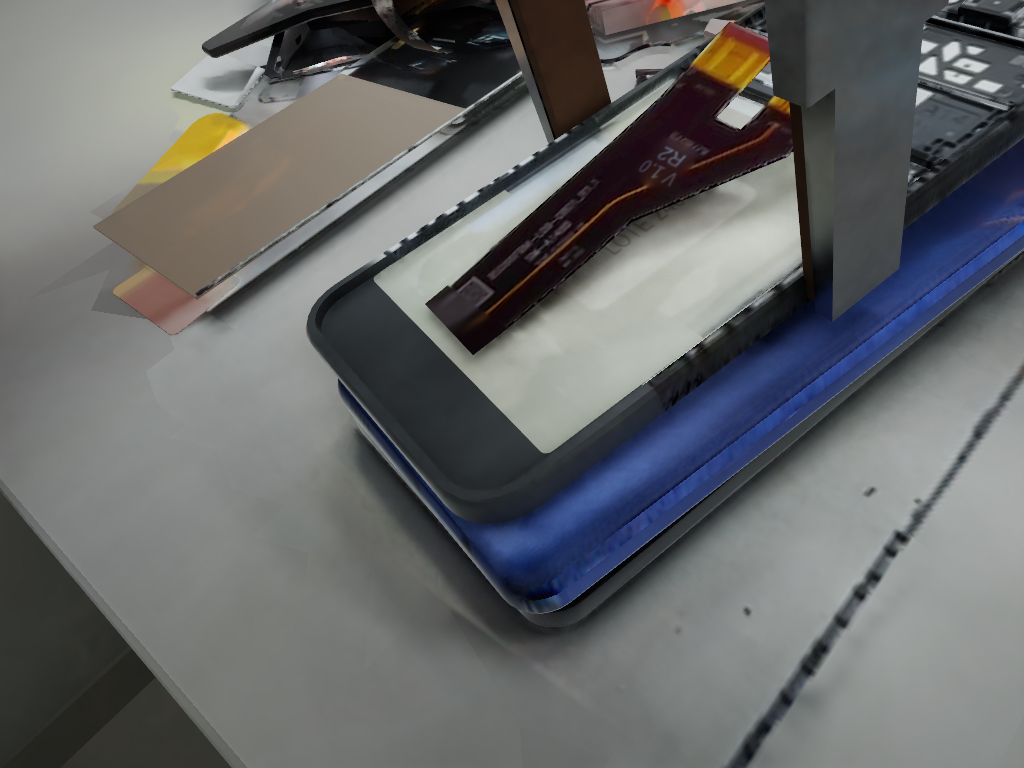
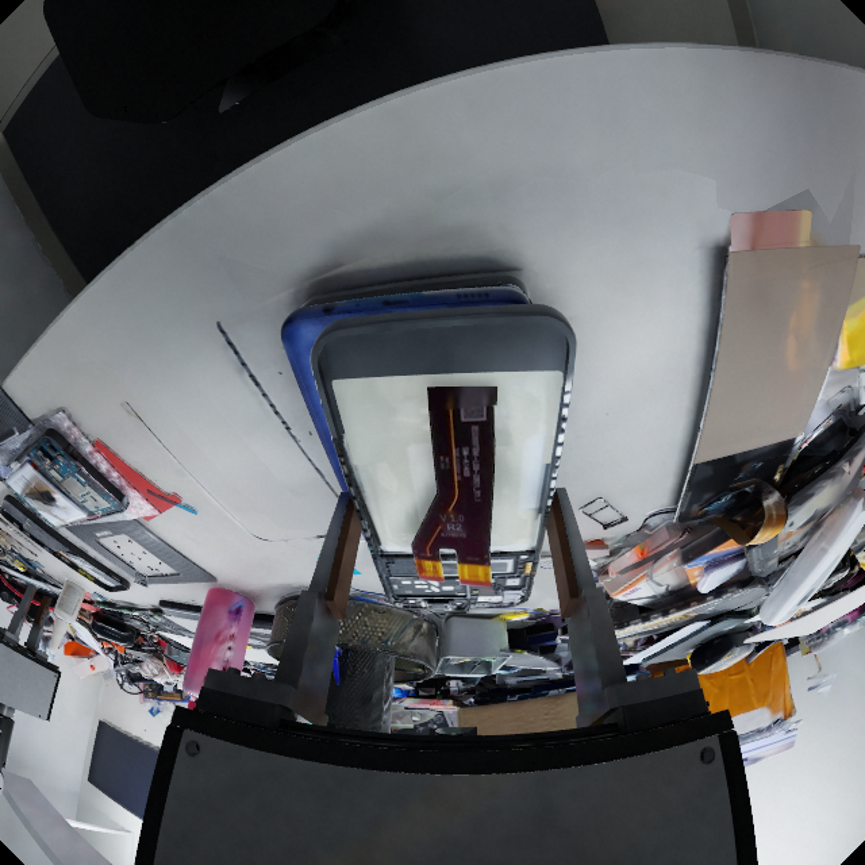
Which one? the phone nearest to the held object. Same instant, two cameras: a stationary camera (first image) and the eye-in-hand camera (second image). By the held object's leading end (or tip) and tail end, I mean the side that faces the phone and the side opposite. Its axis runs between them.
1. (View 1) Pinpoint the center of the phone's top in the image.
[728, 247]
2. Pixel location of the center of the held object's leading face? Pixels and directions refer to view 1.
[699, 201]
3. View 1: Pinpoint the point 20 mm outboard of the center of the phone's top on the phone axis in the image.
[724, 164]
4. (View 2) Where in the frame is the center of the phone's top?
[429, 490]
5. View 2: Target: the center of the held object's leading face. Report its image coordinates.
[452, 505]
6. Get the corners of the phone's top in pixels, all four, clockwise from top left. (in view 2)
[272, 325], [533, 299], [512, 573], [381, 577]
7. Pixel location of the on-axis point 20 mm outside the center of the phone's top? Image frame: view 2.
[428, 533]
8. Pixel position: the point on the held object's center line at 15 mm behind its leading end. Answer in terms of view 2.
[452, 536]
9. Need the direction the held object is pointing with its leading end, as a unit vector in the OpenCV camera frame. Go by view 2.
[0.05, -0.65, 0.76]
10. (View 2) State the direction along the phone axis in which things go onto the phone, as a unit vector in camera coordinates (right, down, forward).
[0.02, -0.70, 0.71]
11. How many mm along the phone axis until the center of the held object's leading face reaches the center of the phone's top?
6.9 mm
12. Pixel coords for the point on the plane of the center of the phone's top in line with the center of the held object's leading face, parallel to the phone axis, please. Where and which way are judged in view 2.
[452, 491]
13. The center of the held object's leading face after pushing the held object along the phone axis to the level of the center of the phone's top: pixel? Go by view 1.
[701, 228]
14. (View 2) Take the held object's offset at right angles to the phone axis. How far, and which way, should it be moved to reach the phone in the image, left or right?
9.2 mm left
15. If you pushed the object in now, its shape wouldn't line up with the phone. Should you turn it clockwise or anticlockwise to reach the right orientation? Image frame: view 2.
Turn it anticlockwise.
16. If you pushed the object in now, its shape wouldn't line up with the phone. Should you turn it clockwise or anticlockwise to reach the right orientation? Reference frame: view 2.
Turn it anticlockwise.
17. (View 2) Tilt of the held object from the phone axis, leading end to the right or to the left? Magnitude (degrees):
Right, 1°
